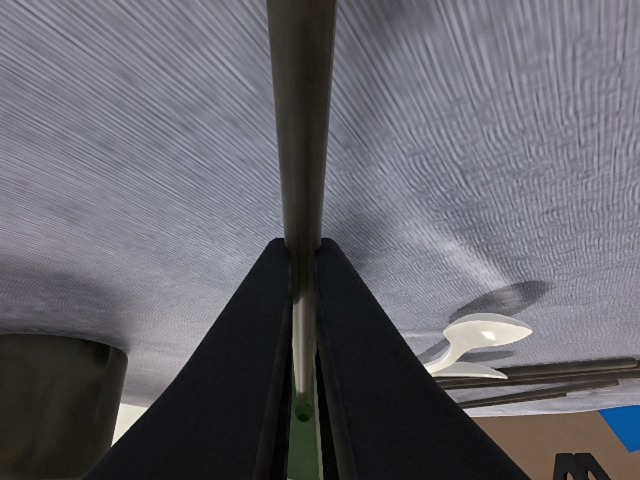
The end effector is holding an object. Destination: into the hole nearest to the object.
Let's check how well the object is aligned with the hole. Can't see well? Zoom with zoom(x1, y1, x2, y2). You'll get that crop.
zoom(250, 340, 350, 440)
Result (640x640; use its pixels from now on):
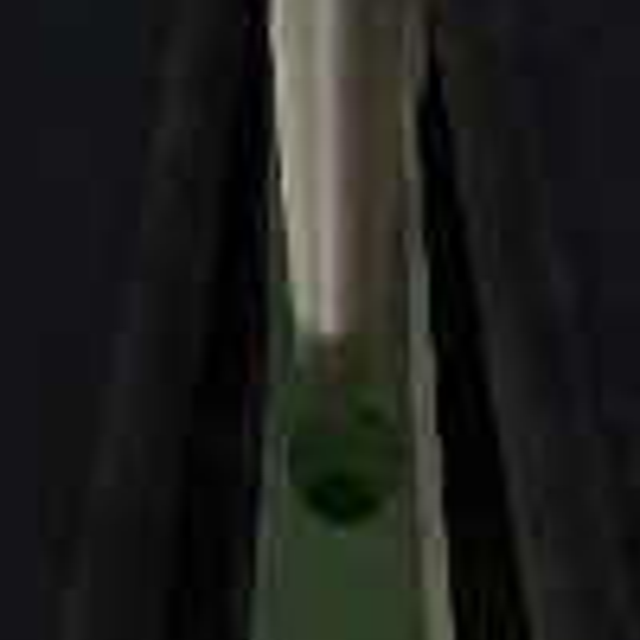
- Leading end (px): (340, 365)
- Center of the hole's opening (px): (345, 460)
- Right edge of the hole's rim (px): (402, 461)
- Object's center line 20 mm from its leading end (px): (340, 252)
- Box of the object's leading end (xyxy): [298, 321, 382, 410]
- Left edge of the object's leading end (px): (297, 365)
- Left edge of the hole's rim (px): (287, 460)
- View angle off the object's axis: 14°
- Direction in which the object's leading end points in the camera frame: [-0.03, 0.59, 0.81]
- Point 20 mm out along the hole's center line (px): (351, 410)

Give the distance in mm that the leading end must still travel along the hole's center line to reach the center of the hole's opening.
Can't tell exactly from nearly end-on: about 0 to 7 mm. A look from the side would help.
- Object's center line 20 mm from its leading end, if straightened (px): (346, 300)
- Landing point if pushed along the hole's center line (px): (339, 372)

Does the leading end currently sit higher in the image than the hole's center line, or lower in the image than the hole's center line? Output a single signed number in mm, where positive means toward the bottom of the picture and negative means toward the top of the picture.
-4.3

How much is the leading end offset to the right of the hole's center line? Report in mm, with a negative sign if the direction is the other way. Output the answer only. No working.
-0.4

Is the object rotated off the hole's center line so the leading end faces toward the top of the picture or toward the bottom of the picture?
Down

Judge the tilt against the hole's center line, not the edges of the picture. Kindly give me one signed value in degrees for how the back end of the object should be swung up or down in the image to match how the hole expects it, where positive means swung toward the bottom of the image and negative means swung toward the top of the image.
+6°
